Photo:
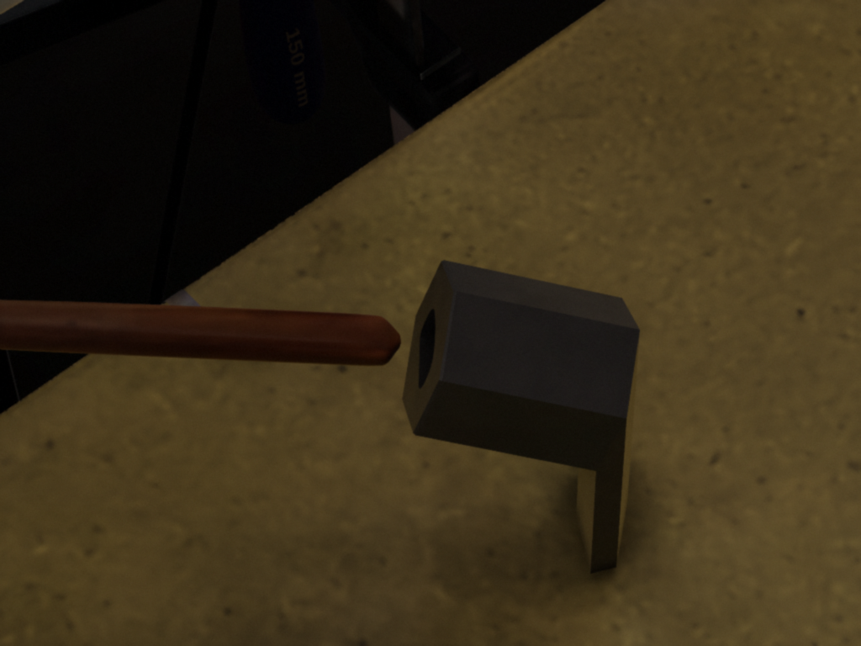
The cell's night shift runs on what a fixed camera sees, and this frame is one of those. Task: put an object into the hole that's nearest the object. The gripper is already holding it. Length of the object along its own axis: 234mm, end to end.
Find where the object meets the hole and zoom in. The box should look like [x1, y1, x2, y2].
[210, 160, 500, 450]
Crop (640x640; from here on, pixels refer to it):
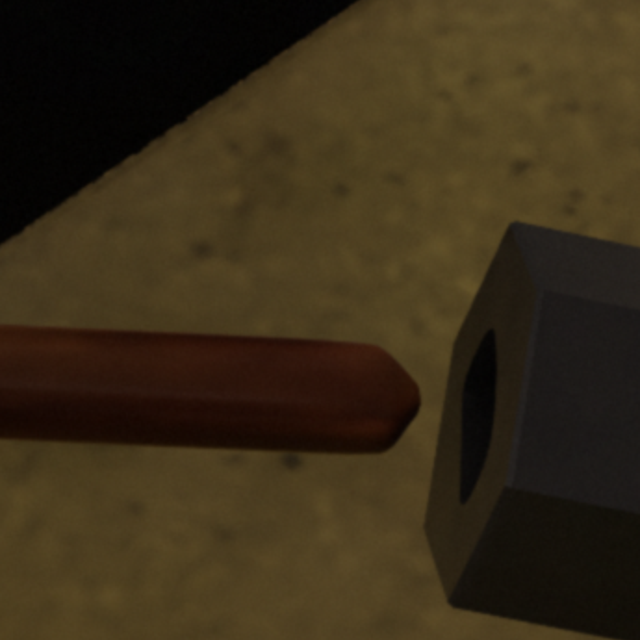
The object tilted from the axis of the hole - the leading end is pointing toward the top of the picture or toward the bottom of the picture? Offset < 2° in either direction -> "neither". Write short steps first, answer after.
Leading end at [418, 400]
30 mm back along its center line: [107, 386]
If it were straight, that would be at [111, 337]
The difference has a component of 48.6 px toward the bottom of the picture
At about 10.69 px/mm, that's 48.6 / 10.69 = 4.5 mm
Its rear end leans asin(4.5 / 30) = 9° that way, so its leading end points toward the top of the picture
So: Up
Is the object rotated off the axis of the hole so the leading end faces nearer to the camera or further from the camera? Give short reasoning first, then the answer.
If it were straight, the object would be seen about 78° from end-on
It's seen about 75° from end-on
Its rear end leans 78 - 75 = 3° nearer to the camera, so its leading end points further from the camera
So: Further
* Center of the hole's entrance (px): [478, 411]
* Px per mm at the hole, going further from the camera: 2.3
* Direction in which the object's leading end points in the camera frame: [0.96, 0.05, 0.26]
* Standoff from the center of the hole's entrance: 5.9 mm
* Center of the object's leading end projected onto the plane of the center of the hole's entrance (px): [478, 412]
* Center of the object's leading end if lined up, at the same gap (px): [418, 399]
